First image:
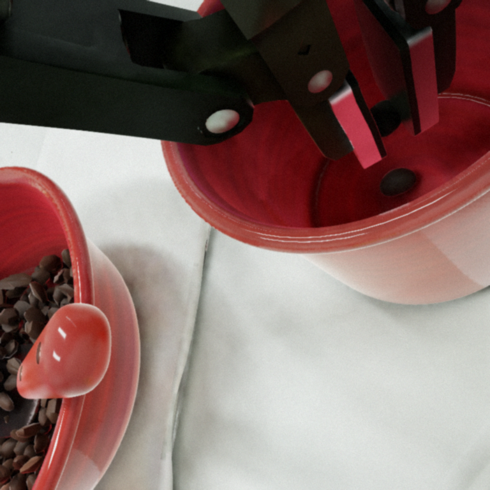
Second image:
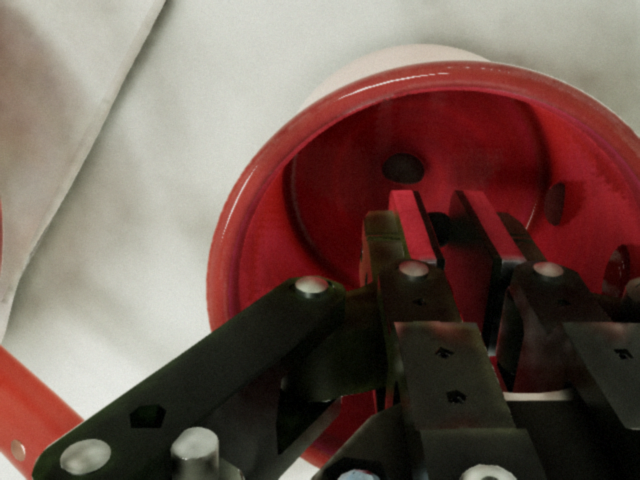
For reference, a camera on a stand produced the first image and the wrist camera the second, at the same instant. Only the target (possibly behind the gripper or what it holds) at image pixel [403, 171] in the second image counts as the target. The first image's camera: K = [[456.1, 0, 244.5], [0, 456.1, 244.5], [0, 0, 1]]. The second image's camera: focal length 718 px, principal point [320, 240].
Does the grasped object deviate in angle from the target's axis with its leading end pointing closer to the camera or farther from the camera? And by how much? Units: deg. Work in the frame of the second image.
5° closer

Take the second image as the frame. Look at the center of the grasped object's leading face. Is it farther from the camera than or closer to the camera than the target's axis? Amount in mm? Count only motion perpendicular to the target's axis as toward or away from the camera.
4 mm farther

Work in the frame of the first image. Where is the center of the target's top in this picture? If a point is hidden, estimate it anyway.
[393, 177]

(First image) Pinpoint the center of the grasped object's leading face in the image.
[384, 122]

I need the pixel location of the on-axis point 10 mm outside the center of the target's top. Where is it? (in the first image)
[385, 164]

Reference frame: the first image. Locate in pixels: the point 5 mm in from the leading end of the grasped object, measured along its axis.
[379, 113]

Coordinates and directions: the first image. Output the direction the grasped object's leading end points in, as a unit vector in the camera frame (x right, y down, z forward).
[0.47, 0.24, 0.85]

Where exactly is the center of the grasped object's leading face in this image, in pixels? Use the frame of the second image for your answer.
[431, 226]

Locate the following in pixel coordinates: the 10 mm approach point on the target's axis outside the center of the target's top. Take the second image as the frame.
[405, 182]

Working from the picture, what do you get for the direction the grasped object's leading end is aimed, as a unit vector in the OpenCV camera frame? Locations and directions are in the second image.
[0.04, -0.46, 0.89]

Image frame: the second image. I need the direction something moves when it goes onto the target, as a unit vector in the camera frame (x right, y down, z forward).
[0.05, -0.38, 0.92]

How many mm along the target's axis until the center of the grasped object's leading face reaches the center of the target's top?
34 mm

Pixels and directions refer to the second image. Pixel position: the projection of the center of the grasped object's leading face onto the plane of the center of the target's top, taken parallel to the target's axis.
[420, 182]

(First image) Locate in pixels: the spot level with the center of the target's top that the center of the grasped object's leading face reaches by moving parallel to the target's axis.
[412, 175]
